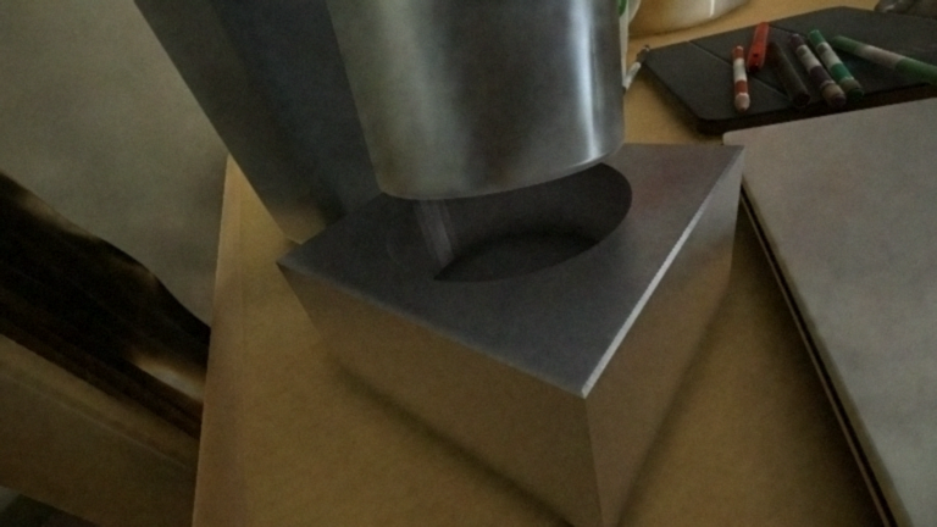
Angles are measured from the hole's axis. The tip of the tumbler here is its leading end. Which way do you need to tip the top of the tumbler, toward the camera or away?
toward
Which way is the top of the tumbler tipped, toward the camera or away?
away
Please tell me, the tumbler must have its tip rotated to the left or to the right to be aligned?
To the right.
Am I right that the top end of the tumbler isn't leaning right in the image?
No
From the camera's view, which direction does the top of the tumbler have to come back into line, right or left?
Left
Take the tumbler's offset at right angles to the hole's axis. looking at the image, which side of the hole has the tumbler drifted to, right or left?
right
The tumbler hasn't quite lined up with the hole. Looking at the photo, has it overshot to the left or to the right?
It has overshot to the right.
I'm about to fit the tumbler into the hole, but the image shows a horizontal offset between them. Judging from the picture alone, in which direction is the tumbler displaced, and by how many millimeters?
Right, 2 mm.
